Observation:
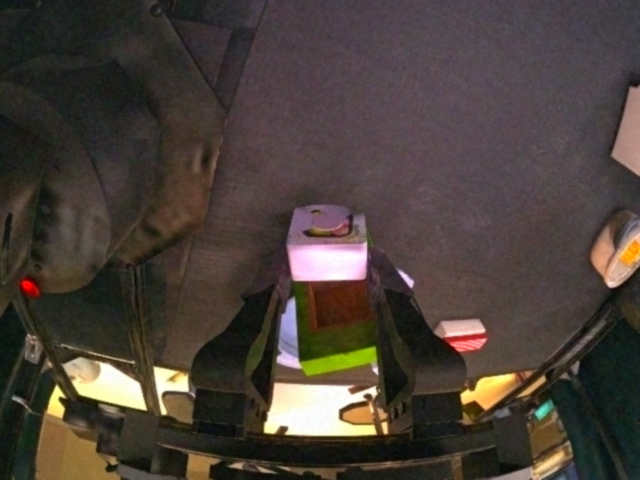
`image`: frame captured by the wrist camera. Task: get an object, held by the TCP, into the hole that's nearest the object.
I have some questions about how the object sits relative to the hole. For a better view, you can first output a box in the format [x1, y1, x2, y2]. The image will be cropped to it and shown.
[250, 200, 400, 350]
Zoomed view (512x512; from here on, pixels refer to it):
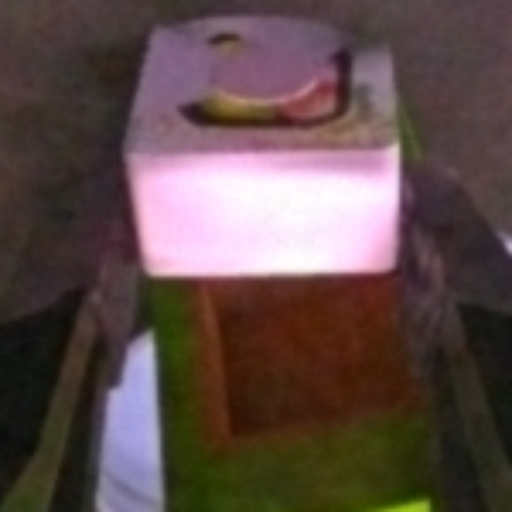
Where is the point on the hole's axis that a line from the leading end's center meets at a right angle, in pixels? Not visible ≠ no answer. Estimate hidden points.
(277, 192)
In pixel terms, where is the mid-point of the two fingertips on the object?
(269, 184)
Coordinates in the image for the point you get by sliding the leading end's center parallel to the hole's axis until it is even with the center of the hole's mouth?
(310, 327)
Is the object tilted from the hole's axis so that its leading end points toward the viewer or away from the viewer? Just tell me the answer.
toward
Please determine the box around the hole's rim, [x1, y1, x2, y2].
[200, 225, 444, 440]
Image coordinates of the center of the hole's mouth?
(313, 326)
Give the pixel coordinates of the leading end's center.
(273, 193)
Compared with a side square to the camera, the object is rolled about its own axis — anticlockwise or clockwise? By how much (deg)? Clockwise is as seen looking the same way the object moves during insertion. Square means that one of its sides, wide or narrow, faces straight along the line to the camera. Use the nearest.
4.5 degrees clockwise
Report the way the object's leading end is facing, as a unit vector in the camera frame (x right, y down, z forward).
[0.07, 0.82, 0.57]
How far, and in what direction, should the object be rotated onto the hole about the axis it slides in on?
8.5 degrees counterclockwise
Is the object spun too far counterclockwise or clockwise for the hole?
Clockwise
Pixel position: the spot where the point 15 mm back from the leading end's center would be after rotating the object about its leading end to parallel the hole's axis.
(253, 120)
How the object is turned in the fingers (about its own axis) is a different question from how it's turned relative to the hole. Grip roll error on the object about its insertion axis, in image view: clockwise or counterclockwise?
clockwise
